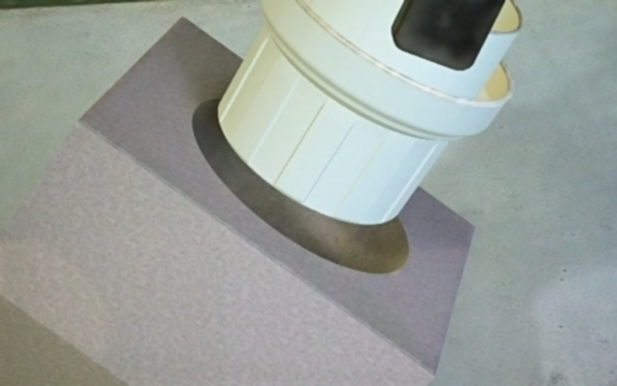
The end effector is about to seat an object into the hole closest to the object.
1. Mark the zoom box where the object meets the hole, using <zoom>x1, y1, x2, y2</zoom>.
<zoom>110, 0, 490, 380</zoom>
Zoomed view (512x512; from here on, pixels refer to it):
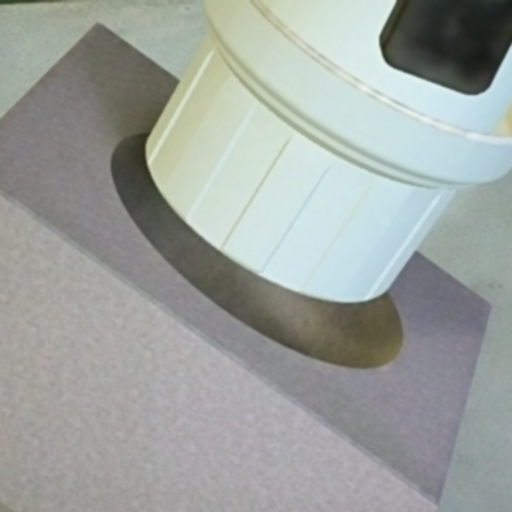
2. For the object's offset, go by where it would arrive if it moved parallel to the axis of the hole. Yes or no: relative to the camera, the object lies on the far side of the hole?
No
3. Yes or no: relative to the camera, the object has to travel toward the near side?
No
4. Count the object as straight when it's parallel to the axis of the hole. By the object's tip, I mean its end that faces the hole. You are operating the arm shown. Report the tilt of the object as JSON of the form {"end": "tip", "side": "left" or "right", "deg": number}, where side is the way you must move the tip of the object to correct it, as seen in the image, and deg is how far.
{"end": "tip", "side": "left", "deg": 3.9}
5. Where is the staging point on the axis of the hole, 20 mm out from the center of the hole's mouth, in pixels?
[313, 174]
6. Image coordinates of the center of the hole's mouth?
[259, 247]
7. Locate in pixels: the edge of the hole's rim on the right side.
[400, 351]
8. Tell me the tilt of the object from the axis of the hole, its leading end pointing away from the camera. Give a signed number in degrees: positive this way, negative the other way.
2.3
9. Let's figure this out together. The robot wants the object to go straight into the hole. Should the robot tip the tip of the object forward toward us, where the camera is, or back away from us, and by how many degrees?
Forward toward us, 2.3 degrees.
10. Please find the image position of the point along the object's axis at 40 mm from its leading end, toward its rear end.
[366, 58]
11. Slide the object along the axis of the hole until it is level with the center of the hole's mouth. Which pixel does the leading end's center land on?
[246, 242]
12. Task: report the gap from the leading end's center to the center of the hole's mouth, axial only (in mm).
7.8 mm
